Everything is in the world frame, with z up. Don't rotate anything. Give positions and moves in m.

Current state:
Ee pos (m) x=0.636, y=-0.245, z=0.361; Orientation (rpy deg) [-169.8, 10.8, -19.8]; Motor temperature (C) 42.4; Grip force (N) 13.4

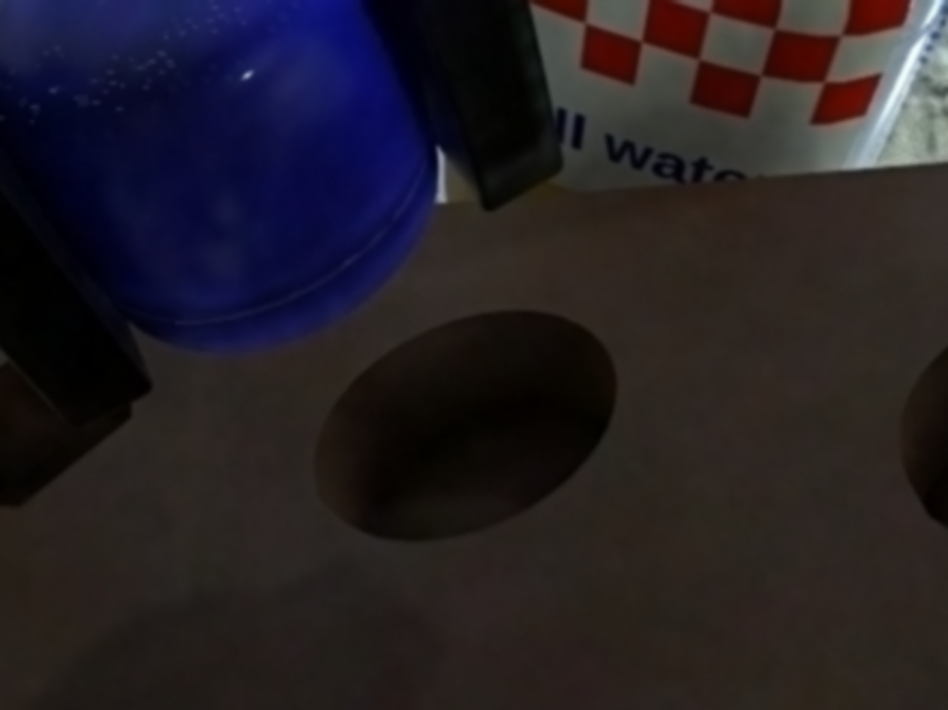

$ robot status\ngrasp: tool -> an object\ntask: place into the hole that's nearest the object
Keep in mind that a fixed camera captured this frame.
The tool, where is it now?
x=0.636, y=-0.245, z=0.361
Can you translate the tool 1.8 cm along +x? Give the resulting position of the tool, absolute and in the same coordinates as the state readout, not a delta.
x=0.654, y=-0.245, z=0.361
